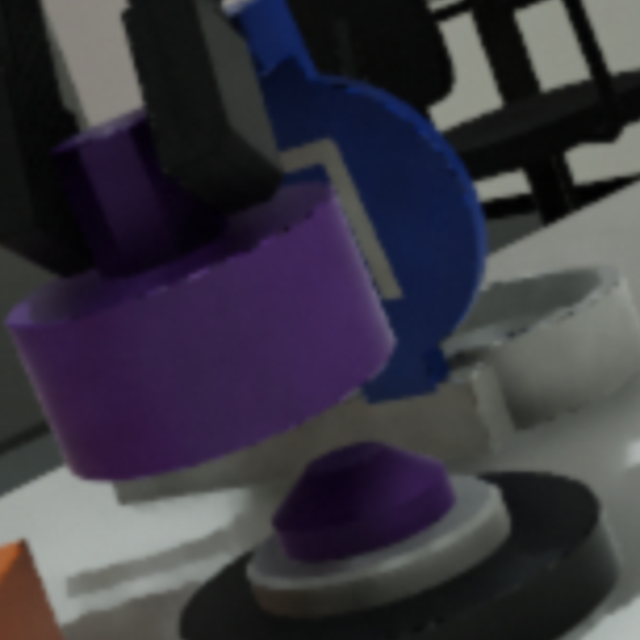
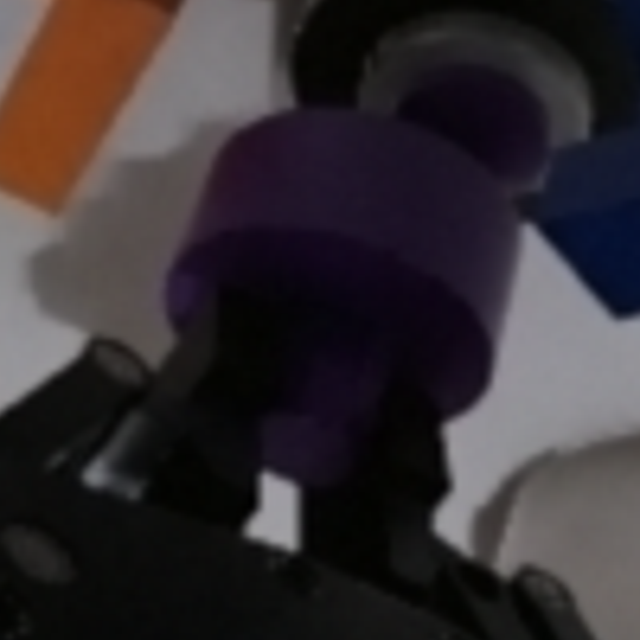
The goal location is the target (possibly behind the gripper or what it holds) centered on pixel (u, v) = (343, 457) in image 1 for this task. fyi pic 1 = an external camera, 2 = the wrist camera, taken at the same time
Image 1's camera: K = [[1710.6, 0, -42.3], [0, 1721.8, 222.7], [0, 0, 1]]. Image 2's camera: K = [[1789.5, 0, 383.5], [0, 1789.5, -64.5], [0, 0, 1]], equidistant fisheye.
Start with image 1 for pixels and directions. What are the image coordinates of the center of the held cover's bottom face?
(229, 403)
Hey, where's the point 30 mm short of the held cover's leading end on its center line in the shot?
(123, 149)
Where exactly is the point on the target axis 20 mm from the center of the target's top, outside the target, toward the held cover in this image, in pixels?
(281, 288)
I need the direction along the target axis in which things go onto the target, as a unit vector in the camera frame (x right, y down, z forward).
[0.36, 0.93, 0.05]
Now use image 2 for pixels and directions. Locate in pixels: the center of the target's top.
(462, 167)
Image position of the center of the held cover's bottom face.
(363, 219)
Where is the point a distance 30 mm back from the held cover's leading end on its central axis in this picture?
(298, 427)
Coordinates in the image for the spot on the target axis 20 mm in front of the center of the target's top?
(436, 292)
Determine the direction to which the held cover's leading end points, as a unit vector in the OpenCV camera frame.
[0.22, -0.64, 0.73]
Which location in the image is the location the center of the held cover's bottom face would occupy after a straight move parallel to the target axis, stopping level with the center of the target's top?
(379, 155)
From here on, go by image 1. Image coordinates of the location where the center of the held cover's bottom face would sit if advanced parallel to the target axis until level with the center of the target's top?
(262, 492)
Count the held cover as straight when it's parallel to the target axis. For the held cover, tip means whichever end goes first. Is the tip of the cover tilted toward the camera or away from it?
away
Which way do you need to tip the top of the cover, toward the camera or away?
away
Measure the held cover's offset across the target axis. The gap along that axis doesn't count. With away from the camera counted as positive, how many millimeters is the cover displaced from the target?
-2.9 mm
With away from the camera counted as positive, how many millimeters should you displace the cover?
2.9 mm
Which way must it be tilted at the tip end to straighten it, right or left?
left
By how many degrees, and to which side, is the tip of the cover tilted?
2° to the right
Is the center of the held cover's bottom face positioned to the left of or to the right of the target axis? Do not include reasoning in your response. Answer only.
left
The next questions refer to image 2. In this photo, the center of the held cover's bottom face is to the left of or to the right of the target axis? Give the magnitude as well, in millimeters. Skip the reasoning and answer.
left, 10.0 mm
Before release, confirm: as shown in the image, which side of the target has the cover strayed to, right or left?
Left
